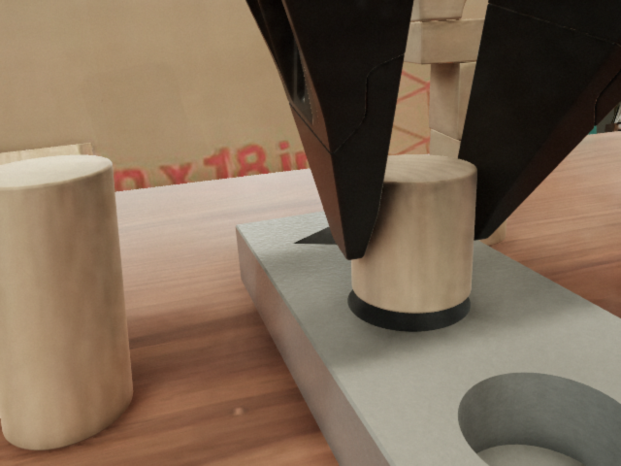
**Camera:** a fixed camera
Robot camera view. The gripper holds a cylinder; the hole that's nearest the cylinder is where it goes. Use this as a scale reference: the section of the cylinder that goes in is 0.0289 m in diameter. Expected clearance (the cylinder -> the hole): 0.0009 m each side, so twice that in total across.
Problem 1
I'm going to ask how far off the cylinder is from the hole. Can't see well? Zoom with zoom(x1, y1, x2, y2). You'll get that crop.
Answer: zoom(300, 110, 590, 400)
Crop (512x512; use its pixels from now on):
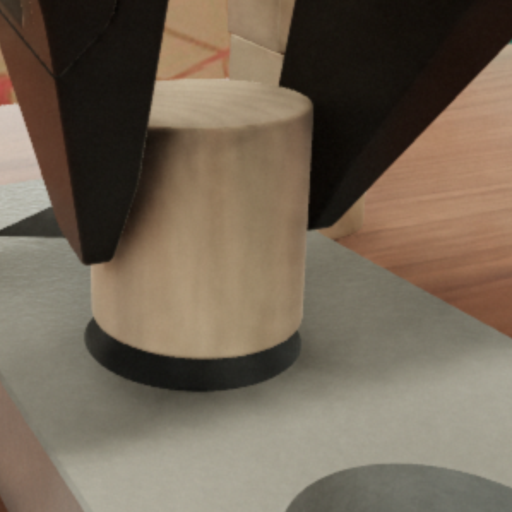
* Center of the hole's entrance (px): (190, 335)
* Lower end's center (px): (195, 311)
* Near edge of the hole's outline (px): (189, 391)
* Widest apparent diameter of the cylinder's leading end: 210 px
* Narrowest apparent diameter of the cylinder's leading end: 89 px
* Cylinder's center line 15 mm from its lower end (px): (197, 210)
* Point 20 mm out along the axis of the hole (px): (192, 205)
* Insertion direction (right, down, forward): [0.05, 0.93, 0.35]
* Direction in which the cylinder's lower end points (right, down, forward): [0.04, 0.94, 0.34]
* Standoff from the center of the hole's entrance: 5.1 mm
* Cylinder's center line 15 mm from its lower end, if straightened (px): (196, 210)
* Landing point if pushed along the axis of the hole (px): (194, 343)

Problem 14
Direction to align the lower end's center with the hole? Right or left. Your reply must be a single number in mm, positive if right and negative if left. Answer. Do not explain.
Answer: -0.6

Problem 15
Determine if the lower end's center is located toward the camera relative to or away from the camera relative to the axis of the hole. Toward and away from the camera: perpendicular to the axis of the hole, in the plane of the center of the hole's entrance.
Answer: Toward

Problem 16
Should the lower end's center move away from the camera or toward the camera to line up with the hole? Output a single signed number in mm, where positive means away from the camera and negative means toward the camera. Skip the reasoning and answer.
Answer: 2.5
